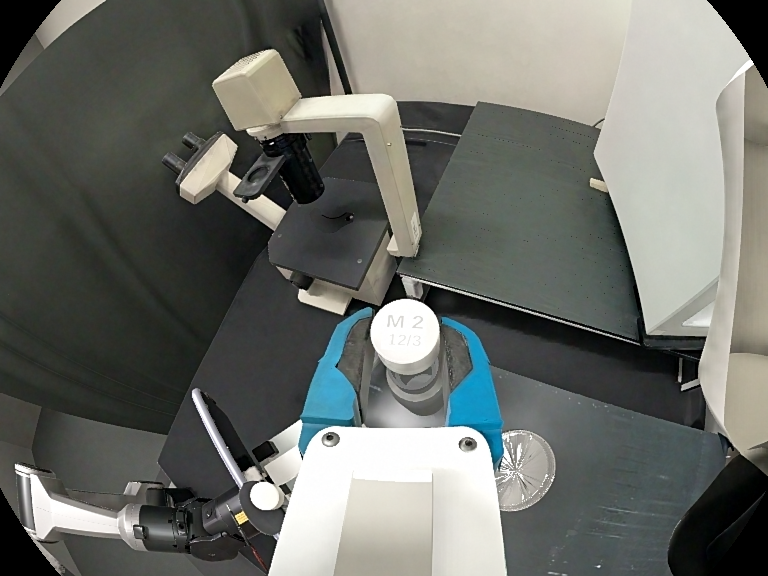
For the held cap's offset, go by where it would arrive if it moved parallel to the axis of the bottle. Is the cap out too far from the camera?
Yes
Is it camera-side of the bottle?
No.
